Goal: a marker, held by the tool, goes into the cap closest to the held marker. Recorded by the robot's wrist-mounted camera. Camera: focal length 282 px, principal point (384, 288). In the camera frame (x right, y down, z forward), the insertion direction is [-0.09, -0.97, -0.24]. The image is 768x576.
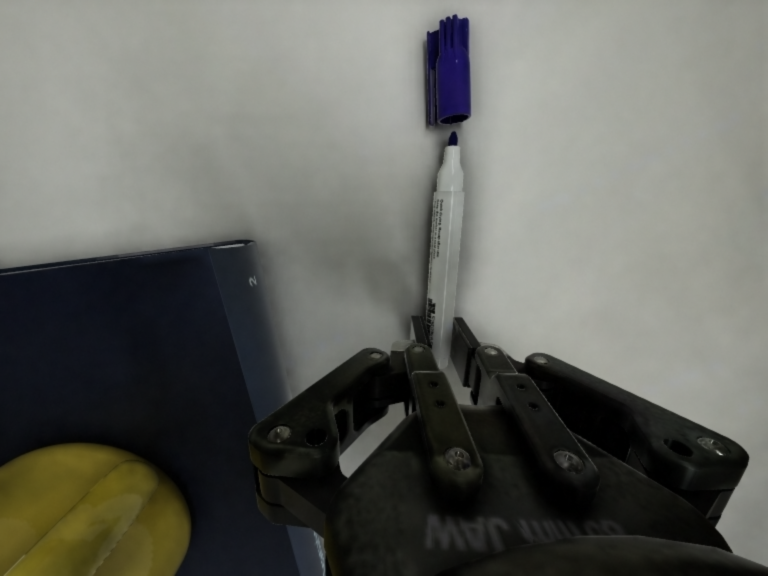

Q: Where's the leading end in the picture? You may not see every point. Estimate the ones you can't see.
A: (453, 131)

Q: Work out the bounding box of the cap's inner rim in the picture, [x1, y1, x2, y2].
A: [440, 114, 468, 123]

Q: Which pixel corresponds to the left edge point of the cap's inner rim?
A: (440, 121)

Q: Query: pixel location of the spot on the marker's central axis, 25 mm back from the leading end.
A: (449, 185)

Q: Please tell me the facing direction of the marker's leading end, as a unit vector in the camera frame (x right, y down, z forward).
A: [0.03, -0.98, -0.20]

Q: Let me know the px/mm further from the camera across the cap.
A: 0.6

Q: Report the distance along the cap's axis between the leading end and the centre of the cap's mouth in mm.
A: 5.0 mm

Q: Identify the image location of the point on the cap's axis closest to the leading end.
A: (454, 130)

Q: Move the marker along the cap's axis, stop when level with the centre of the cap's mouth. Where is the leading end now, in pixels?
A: (453, 119)

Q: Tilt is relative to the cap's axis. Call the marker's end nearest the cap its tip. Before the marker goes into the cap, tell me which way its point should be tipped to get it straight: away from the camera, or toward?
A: Toward

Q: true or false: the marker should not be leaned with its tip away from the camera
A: true

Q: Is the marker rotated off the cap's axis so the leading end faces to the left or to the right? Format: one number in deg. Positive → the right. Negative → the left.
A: 6

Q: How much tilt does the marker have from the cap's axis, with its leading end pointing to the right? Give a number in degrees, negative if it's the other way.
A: 6
